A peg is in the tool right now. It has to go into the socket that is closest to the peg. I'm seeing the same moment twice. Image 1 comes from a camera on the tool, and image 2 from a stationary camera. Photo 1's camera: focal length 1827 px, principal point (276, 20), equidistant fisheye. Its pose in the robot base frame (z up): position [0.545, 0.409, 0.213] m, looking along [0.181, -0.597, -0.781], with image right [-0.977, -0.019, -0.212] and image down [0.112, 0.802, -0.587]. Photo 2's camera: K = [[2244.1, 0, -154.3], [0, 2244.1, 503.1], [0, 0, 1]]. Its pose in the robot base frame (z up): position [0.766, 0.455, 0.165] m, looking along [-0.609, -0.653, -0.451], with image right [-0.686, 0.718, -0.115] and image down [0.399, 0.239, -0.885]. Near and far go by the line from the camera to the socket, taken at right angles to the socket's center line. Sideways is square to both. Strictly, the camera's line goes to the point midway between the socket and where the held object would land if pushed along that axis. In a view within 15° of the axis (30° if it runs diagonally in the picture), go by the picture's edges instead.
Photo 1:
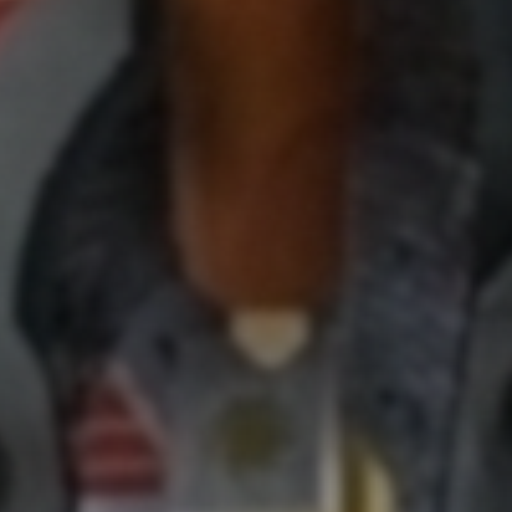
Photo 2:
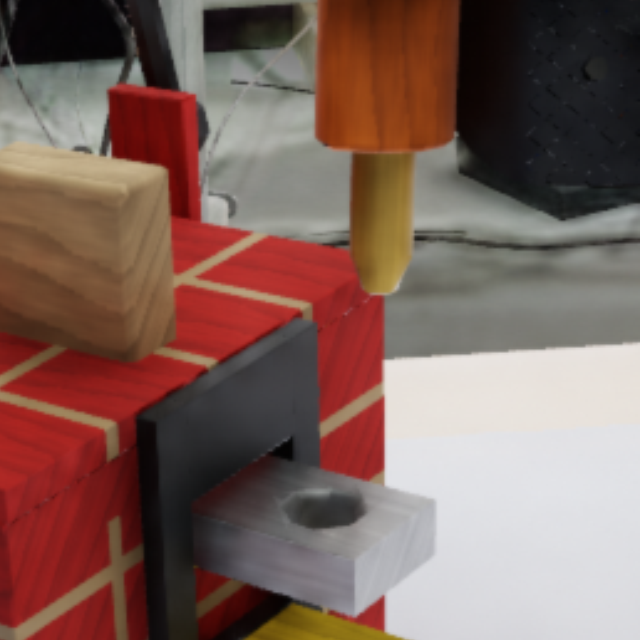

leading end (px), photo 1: (269, 348)
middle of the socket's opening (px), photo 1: (245, 431)
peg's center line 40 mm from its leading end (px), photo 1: (265, 51)
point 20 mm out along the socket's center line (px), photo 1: (195, 343)
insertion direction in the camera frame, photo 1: [0.21, 0.59, 0.78]
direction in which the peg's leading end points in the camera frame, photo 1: [0.00, 0.66, 0.75]
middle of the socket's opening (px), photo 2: (322, 508)
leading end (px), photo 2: (379, 292)
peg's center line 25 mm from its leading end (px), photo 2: (386, 47)
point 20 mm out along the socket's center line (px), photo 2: (319, 336)
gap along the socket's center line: 22.6 mm
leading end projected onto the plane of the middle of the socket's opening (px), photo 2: (381, 485)
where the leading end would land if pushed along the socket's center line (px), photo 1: (319, 449)
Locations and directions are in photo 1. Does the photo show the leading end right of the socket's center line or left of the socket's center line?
right
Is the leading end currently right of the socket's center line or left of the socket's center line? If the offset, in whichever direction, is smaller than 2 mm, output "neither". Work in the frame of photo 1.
right
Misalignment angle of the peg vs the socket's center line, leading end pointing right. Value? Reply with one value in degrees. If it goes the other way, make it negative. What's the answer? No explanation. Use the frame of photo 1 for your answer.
-13
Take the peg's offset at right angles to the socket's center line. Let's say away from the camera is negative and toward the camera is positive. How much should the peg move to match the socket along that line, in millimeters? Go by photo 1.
-5.5 mm
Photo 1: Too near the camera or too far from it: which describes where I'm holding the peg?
Too near the camera.
